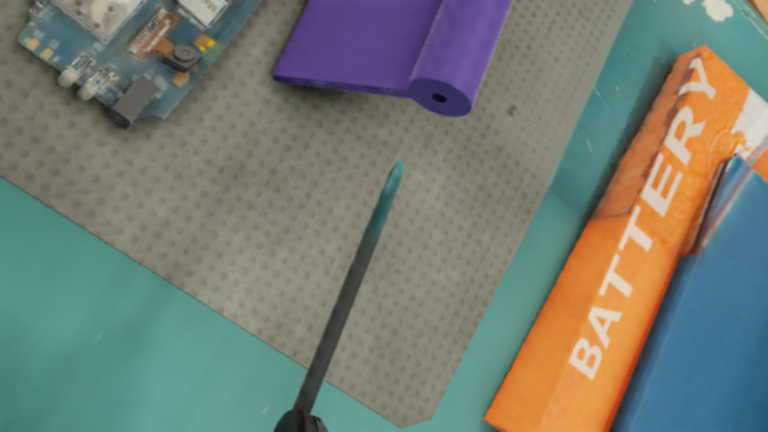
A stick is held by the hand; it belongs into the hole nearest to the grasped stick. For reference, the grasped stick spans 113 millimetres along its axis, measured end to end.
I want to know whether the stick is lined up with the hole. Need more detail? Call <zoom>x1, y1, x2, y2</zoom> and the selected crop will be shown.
<zoom>250, 0, 580, 330</zoom>
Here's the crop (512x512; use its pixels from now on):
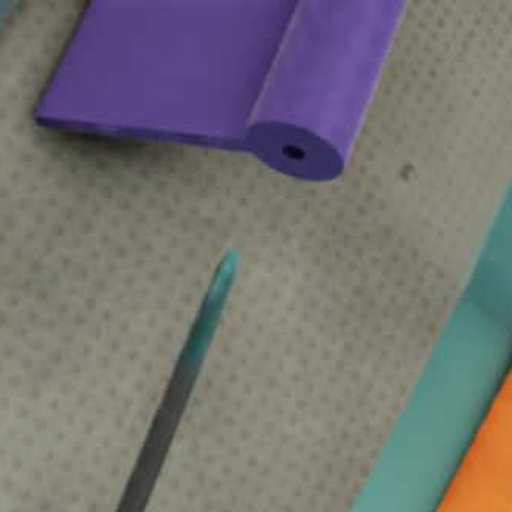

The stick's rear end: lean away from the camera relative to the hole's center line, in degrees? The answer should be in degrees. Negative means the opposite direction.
-6.2

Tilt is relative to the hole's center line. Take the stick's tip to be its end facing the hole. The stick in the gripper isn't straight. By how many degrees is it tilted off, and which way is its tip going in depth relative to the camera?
6.2°, tip away from the camera

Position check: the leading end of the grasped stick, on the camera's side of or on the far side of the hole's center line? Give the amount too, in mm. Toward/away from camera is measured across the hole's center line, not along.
Camera's side, 18.6 mm

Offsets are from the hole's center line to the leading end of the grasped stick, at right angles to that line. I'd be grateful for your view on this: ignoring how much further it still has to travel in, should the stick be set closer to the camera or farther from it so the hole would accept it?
farther
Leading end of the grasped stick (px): x=233, y=252
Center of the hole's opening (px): x=293, y=152
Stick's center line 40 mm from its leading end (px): x=139, y=487
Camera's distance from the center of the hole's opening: 18.3 cm
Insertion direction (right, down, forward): [0.36, -0.89, 0.28]
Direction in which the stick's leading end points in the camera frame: [0.34, -0.86, 0.38]
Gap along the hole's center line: 29.8 mm
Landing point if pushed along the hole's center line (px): x=296, y=95
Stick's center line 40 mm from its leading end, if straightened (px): x=135, y=491
